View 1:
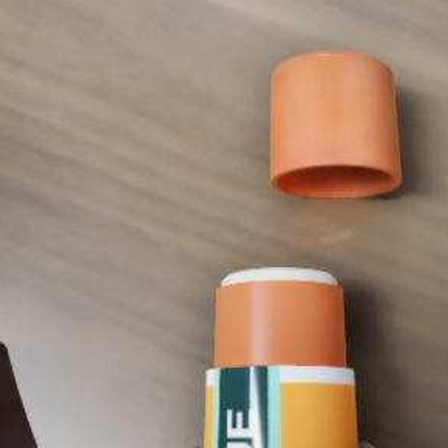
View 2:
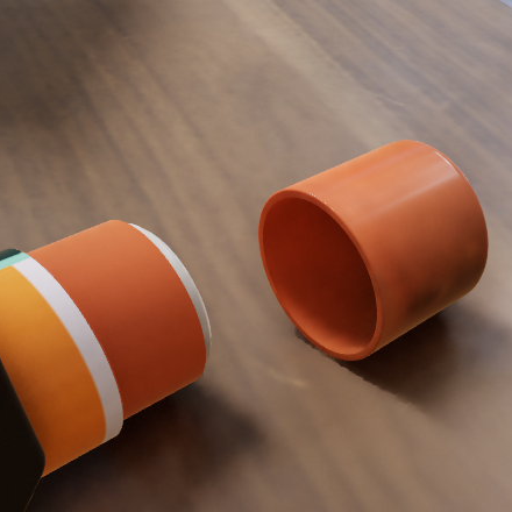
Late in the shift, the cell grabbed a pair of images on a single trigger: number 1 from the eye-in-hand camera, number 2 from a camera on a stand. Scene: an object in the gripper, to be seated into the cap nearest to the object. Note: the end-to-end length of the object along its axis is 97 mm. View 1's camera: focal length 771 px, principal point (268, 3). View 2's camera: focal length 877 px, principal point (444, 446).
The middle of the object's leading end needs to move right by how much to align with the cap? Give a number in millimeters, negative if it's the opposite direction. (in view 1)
11.7
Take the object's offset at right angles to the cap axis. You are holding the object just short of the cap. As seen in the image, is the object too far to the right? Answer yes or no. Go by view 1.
No
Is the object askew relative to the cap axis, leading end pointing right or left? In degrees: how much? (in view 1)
left, 1°
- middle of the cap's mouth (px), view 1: (335, 183)
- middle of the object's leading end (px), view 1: (279, 277)
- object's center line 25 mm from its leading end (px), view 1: (280, 421)
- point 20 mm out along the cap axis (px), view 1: (339, 284)
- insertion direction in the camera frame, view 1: [0.01, -0.88, 0.48]
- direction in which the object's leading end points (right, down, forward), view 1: [0.00, -0.87, 0.49]
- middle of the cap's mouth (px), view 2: (317, 279)
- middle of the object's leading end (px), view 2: (164, 297)
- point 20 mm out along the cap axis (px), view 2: (209, 336)
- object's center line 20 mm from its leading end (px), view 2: (36, 357)
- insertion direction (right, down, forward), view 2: [0.66, -0.50, 0.56]
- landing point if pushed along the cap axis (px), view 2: (266, 248)
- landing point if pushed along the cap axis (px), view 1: (279, 183)
